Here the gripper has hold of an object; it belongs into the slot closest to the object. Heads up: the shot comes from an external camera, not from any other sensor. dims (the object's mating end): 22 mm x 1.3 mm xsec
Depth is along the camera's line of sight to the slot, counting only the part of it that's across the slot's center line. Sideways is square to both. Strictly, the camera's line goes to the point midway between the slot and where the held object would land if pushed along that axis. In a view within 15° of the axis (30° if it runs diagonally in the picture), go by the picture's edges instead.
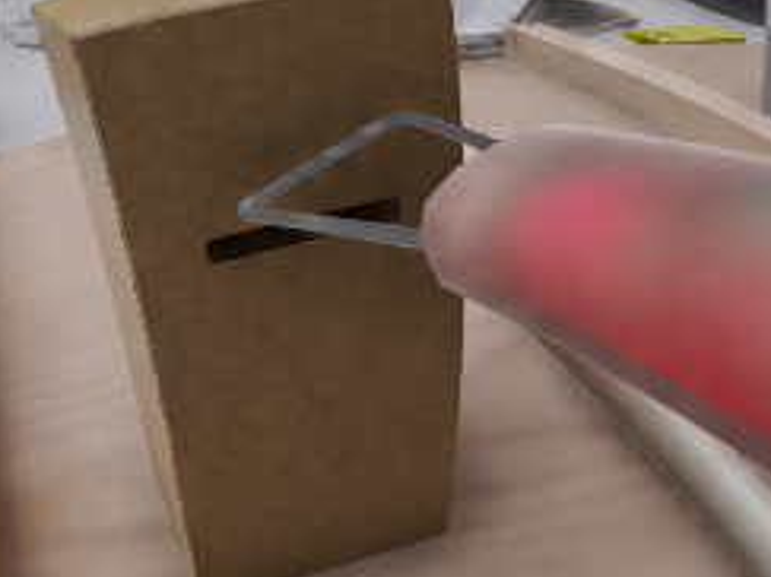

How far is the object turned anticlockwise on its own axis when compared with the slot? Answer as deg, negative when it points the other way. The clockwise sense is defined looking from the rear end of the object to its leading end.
17
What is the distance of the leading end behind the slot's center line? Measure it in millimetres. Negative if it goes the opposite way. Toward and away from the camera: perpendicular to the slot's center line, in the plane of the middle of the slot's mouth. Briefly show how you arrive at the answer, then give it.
Leading end at [318, 160], slot at [307, 229]
Gap along the axis ≈ 2.6 mm
Pushed straight in, it lands at [308, 153]
Its miss has a component of 47.5 px toward the viewer
Scale that way ≈ 8.13 px/mm
Offset = 47.5 / 8.13 = 5.8 mm
Answer: -5.8
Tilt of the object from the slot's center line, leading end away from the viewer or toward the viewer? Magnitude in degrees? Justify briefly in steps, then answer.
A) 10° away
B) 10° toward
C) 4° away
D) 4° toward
Leading end at [318, 160]
30 mm back along its center line: [471, 197]
If it were straight, that would be at [475, 289]
The difference has a component of 56.8 px toward the viewer
At about 10.69 px/mm, that's 56.8 / 10.69 = 5.3 mm
Its rear end leans asin(5.3 / 30) = 10° that way, so its leading end points away from the viewer
Answer: A
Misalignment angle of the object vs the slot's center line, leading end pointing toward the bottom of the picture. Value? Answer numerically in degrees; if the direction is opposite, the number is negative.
9
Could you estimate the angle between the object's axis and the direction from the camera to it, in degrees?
22
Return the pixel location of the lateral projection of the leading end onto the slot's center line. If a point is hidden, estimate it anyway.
[316, 237]
